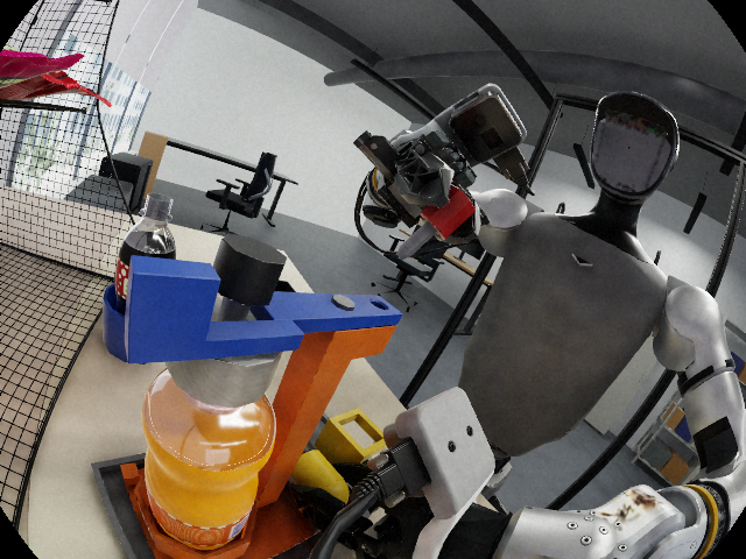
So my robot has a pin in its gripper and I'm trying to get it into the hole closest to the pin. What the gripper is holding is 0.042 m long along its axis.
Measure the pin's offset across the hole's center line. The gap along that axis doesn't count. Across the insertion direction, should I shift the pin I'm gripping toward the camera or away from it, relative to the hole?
I should shift it toward the camera.
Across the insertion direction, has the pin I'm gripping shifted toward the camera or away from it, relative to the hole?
It has shifted away from the camera.
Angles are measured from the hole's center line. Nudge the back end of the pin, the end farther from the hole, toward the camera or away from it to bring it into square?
Toward the camera
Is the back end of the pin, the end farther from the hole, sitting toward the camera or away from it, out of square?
Away from it
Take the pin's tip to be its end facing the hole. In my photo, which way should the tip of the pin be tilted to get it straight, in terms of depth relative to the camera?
Away from the camera
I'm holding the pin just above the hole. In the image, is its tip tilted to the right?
No
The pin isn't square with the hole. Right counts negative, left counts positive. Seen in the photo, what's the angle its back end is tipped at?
-21°
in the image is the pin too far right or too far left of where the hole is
too far left
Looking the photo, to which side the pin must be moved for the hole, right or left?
Right
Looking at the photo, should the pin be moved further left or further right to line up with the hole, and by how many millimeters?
Further right, 1.6 mm
